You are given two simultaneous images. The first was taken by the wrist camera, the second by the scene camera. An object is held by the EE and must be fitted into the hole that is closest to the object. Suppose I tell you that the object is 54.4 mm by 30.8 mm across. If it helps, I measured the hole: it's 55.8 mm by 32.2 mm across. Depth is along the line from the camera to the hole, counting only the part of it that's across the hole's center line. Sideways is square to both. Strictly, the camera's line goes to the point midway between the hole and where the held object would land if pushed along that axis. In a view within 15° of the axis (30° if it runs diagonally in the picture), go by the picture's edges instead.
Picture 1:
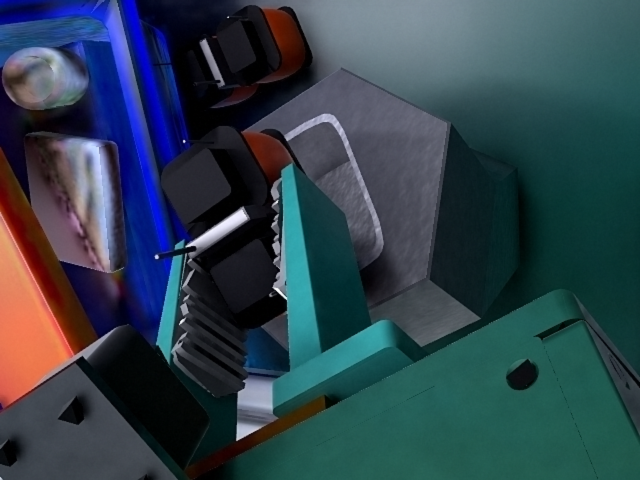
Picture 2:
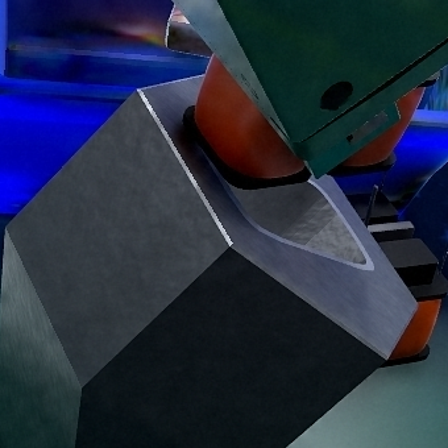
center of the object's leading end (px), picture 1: (281, 219)
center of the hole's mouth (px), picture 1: (315, 200)
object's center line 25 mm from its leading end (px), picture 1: (244, 226)
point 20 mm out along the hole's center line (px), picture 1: (283, 176)
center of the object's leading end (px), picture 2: (291, 141)
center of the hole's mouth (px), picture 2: (289, 204)
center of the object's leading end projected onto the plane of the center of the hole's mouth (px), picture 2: (257, 174)
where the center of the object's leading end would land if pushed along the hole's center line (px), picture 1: (301, 232)
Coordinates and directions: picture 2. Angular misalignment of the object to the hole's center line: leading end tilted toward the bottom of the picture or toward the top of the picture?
down
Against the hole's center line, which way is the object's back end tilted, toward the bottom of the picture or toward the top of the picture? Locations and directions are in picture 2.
up
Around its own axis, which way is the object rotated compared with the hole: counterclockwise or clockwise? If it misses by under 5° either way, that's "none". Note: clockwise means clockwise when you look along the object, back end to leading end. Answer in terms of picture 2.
none
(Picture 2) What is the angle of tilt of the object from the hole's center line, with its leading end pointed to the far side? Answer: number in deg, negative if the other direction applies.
20
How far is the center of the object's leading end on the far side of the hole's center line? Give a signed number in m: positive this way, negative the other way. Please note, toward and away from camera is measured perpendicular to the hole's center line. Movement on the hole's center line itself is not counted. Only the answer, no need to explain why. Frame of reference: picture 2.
-0.0022
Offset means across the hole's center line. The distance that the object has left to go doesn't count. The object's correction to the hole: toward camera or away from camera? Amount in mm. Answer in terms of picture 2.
Away from camera, 2.2 mm.
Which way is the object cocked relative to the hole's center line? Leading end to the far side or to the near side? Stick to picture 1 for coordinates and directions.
far side
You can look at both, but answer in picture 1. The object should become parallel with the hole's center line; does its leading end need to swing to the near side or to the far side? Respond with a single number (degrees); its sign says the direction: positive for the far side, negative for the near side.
-21
